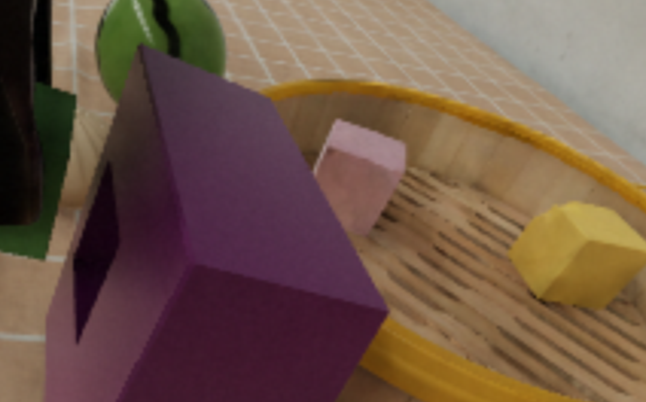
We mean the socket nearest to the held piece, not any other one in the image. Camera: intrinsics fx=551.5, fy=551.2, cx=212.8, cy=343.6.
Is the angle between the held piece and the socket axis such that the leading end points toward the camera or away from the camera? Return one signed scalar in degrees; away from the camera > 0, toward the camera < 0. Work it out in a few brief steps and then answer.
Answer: If it were straight, the held piece would be seen about 83° from end-on
It's seen about 88° from end-on
Its rear end leans 88 - 83 = 5° away from the camera, so its leading end points toward the camera
Answer: -5

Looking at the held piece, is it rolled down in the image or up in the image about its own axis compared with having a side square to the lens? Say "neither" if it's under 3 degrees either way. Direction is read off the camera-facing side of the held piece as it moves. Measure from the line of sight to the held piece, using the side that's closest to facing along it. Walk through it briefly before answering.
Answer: Across its leading end, its midline runs from (50, 227) to (74, 120)
Square to the camera, that would run from (49, 238) to (74, 114)
So it's rolled about 30° down in the image
Answer: Down

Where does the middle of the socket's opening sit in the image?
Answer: (92, 251)

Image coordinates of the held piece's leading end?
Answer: (61, 178)

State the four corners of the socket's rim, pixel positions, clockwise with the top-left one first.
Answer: (109, 153), (120, 242), (75, 351), (73, 258)

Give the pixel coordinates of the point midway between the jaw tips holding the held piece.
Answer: (12, 176)

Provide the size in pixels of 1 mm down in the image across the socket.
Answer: 4.0

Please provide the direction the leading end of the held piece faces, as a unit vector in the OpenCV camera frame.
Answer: [0.92, 0.18, 0.35]

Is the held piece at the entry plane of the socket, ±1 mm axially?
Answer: No

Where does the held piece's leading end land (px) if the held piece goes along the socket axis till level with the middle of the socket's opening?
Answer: (92, 186)
